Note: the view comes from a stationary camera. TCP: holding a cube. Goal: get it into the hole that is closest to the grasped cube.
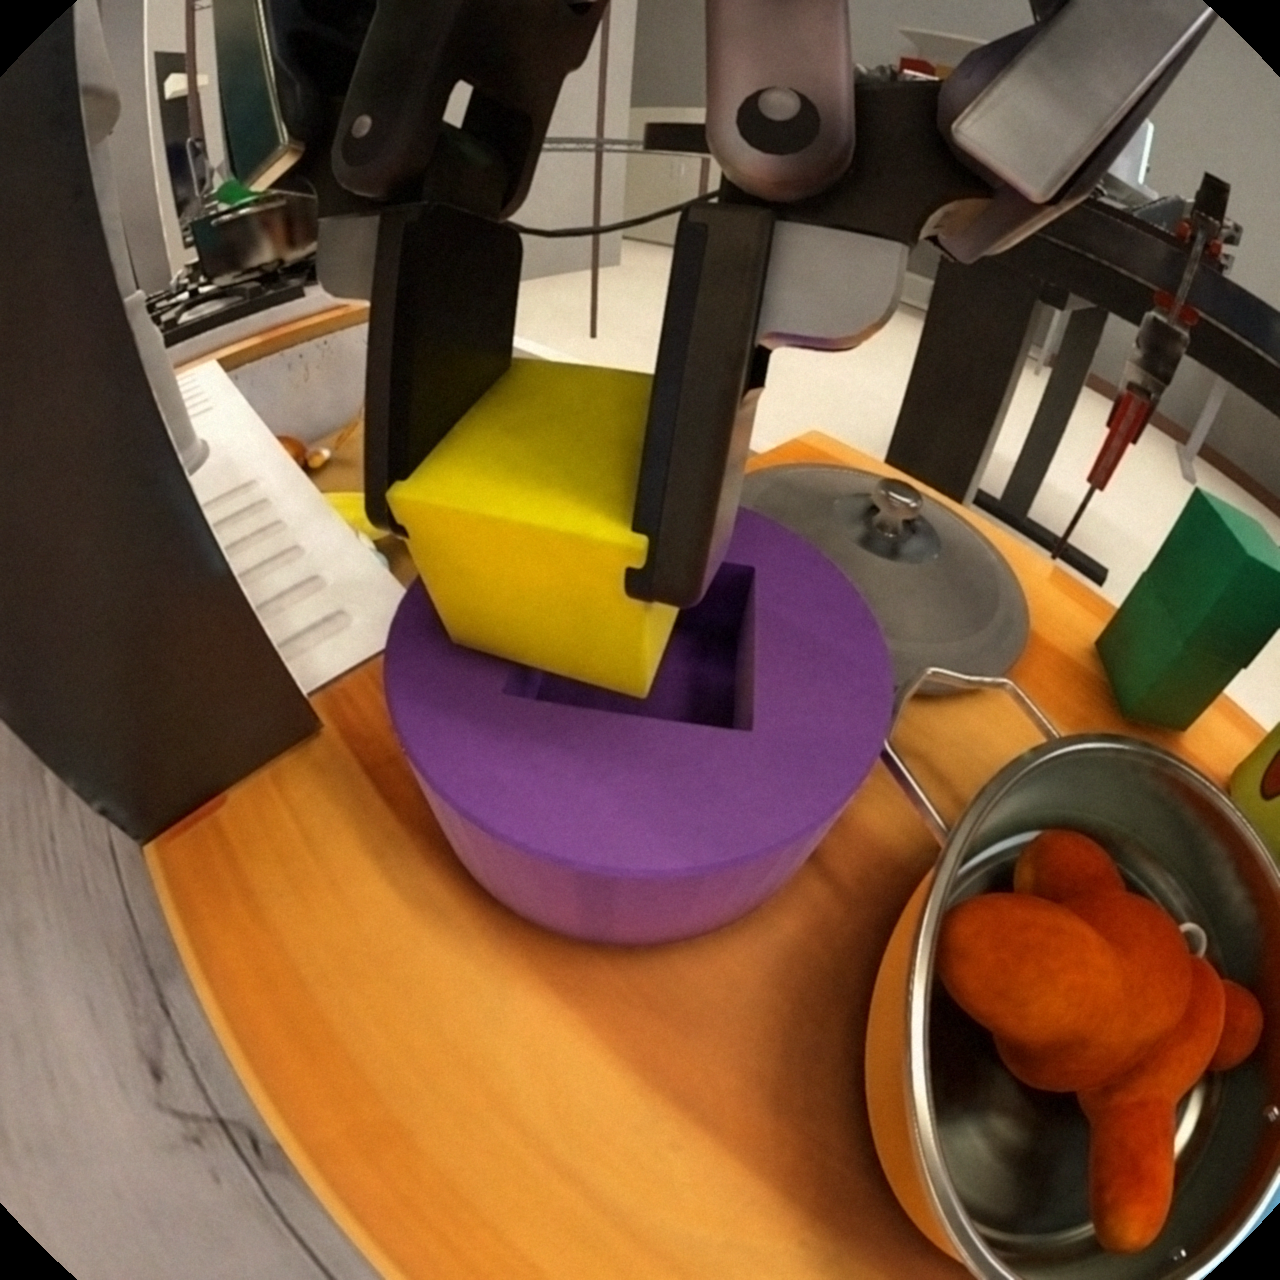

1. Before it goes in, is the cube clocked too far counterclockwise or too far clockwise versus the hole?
clockwise

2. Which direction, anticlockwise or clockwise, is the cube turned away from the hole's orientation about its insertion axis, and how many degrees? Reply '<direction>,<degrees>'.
clockwise,10

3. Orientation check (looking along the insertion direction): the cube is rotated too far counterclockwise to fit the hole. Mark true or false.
False

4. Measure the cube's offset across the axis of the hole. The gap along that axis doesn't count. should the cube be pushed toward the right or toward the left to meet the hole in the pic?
toward the right

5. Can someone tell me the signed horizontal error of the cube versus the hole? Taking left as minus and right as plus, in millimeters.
-9 mm

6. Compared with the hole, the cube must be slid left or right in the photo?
Right

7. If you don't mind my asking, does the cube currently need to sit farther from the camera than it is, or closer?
closer

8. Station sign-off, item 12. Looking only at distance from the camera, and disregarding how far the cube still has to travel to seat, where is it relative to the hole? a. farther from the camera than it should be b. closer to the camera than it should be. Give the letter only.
a

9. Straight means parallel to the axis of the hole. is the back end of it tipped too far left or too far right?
left

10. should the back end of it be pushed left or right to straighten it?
right

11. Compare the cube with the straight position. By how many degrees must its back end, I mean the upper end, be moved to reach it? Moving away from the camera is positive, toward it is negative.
+10°

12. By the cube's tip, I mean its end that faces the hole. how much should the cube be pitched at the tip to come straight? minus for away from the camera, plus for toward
+10°

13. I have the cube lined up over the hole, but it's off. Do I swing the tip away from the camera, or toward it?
Toward the camera.
